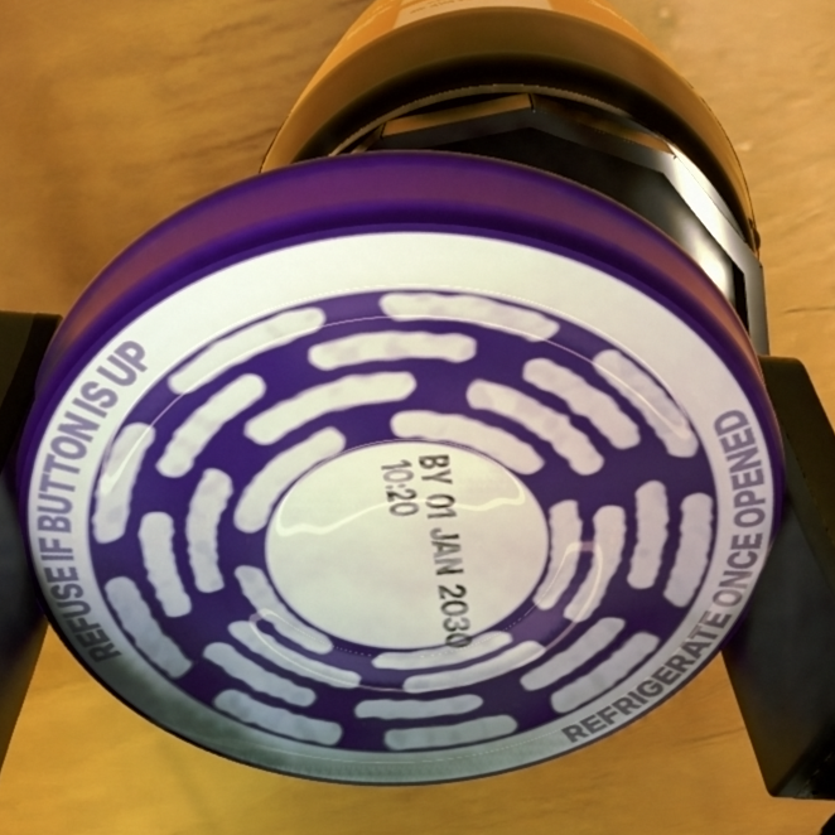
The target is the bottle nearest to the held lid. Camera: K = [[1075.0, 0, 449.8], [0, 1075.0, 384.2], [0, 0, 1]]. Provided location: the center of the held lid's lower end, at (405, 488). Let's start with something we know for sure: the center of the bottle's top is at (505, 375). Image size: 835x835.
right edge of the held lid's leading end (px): (761, 479)
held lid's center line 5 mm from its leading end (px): (407, 525)
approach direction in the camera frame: [0.02, -0.43, 0.90]
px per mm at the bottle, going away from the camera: 8.1
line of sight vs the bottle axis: 25 deg
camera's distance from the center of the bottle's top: 12.0 cm
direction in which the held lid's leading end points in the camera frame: [-0.06, -0.57, 0.82]
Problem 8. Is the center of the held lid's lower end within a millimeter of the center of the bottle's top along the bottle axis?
no
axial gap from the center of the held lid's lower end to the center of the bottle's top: 23.6 mm
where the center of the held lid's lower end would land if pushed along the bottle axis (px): (417, 379)
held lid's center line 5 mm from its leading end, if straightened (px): (402, 518)
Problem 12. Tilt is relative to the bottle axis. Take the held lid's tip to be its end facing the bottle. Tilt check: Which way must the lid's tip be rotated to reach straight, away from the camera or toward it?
The tip must be rotated 9° away from the camera.
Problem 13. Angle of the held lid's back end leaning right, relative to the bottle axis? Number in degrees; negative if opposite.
+4
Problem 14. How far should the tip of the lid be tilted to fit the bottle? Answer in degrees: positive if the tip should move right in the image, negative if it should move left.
+4°
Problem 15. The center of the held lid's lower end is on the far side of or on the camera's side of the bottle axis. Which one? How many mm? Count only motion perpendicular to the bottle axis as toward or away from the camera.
far side, 0.7 mm
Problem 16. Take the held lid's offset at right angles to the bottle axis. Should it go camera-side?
Yes.
